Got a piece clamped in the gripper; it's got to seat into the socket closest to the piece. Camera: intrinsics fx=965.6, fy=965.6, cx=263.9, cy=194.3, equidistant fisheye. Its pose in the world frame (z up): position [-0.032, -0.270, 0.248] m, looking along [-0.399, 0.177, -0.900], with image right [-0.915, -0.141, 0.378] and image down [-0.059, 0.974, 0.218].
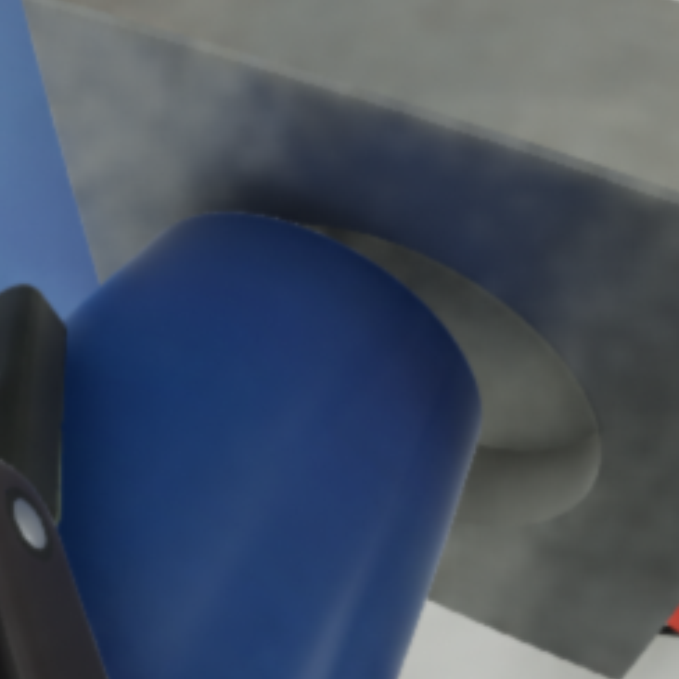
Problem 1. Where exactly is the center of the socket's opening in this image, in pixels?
[390, 394]
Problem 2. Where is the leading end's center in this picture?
[305, 355]
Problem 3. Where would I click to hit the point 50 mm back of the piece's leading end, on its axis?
[121, 630]
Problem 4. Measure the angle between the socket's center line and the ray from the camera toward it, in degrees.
59°
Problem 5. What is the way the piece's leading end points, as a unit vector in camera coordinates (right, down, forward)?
[0.48, -0.61, 0.63]
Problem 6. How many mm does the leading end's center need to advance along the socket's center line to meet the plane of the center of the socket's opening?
2.5 mm
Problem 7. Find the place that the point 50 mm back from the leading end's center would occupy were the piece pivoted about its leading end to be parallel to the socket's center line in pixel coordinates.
[109, 626]
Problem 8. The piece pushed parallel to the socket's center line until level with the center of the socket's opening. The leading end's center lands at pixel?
[314, 343]
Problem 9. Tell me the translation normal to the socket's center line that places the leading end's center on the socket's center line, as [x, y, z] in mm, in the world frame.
[-10.0, 5.3, 8.0]
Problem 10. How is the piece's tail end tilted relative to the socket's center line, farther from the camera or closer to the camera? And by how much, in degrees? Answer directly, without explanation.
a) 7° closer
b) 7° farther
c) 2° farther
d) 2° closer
d
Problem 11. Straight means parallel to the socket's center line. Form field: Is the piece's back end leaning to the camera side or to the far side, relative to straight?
The back end leans 2° to the camera side.
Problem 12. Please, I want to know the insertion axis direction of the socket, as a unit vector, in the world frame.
[-0.68, -0.57, -0.47]
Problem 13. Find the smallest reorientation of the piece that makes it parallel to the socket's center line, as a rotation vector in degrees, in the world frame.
[-2, 2, 0]
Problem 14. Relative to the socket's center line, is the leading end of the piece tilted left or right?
left
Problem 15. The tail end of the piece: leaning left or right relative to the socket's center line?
right
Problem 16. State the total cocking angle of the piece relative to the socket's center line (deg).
3°
